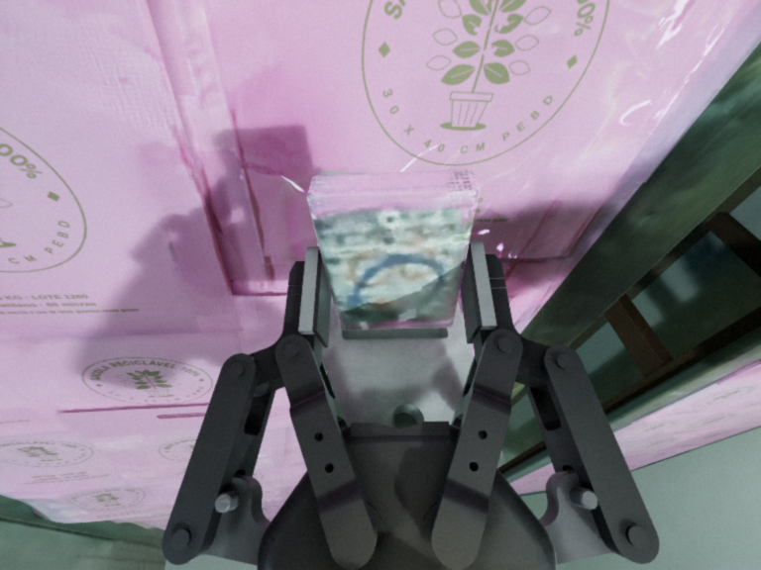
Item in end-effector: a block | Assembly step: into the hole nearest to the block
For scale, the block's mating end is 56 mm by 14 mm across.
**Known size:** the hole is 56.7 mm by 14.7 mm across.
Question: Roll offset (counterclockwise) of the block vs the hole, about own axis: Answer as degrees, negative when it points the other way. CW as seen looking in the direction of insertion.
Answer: -5
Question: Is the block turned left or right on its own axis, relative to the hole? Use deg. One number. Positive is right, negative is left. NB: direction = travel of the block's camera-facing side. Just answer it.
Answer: -5
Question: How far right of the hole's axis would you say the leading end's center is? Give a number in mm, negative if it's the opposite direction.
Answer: -0.6
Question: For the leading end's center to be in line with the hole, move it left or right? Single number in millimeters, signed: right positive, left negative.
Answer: +0.6
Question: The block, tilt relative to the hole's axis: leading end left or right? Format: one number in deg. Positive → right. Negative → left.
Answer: +10
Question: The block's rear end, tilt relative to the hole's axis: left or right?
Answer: left
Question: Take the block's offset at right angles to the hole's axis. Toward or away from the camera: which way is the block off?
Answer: Toward the camera
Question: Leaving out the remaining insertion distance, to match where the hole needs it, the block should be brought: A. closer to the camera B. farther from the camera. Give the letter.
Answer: B
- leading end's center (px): (396, 319)
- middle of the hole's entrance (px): (395, 326)
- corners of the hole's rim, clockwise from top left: (341, 315), (443, 315), (449, 338), (341, 339)
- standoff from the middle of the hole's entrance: 9.2 mm
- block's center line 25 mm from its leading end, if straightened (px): (405, 288)
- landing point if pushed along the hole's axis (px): (393, 329)
